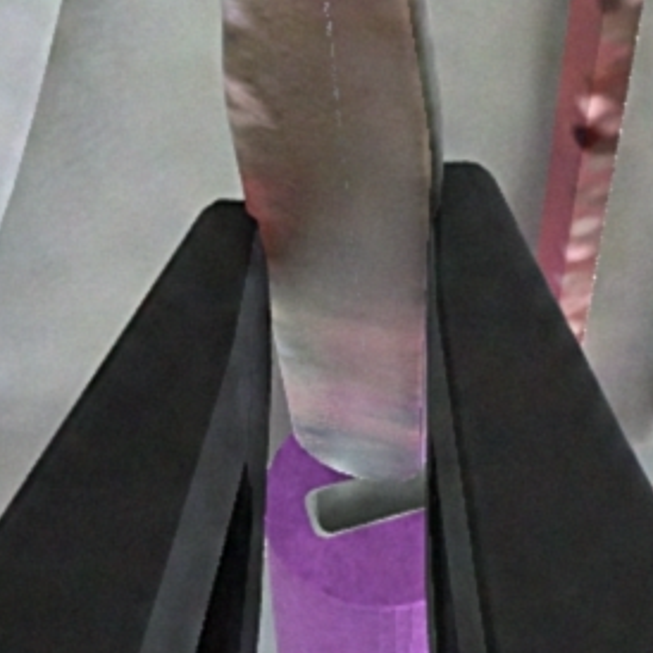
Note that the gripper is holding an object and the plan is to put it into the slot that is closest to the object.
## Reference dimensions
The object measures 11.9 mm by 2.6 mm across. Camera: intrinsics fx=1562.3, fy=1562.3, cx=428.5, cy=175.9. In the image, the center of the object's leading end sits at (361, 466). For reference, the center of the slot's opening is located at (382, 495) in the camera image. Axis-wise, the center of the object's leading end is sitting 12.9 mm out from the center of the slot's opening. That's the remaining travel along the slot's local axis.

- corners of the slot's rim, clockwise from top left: (308, 493), (441, 456), (457, 497), (322, 536)
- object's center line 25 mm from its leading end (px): (356, 400)
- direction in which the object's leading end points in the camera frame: [-0.02, 0.38, 0.92]
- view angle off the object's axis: 12.1°
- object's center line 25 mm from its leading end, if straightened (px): (360, 312)
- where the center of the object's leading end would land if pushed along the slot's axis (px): (362, 531)
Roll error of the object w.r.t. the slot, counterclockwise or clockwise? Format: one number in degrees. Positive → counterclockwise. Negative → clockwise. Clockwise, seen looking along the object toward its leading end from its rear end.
-33.5
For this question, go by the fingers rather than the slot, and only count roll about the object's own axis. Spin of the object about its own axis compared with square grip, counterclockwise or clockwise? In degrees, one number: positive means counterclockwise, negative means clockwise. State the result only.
-15.2
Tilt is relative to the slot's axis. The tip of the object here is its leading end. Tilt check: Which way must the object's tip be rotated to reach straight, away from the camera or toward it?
The tip must be rotated 18.2° toward the camera.
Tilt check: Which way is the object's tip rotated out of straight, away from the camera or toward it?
The tip is rotated 18.2° away from the camera.
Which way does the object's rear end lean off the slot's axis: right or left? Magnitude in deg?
0.6° left
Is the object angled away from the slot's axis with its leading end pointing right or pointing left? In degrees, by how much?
0.6° right
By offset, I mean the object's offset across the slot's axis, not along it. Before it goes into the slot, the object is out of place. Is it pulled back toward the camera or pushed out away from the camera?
Pulled back
